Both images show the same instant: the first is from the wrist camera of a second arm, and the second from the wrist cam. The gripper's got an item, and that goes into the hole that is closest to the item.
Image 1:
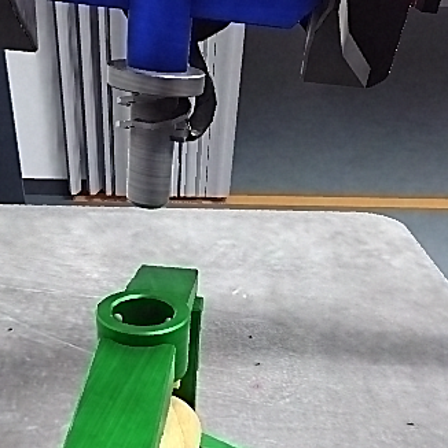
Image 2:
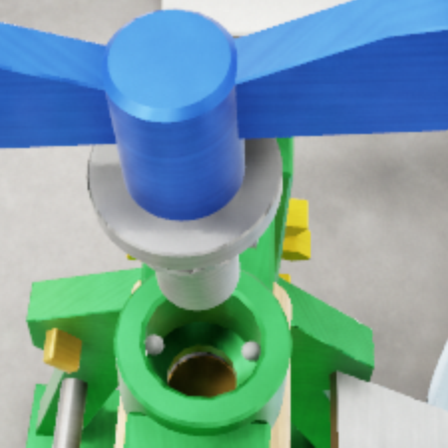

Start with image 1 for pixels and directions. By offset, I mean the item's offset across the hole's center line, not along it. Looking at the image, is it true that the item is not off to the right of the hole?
No

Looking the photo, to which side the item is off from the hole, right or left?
Right

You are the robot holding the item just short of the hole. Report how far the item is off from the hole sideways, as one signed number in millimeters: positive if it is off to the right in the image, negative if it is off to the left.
+1 mm

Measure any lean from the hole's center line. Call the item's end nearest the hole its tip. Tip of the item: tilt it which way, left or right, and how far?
4° to the right

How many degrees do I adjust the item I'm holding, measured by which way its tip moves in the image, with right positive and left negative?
4°

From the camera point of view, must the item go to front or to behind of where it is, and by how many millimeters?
To front, 3 mm

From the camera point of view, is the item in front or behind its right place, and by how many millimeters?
Behind, 3 mm
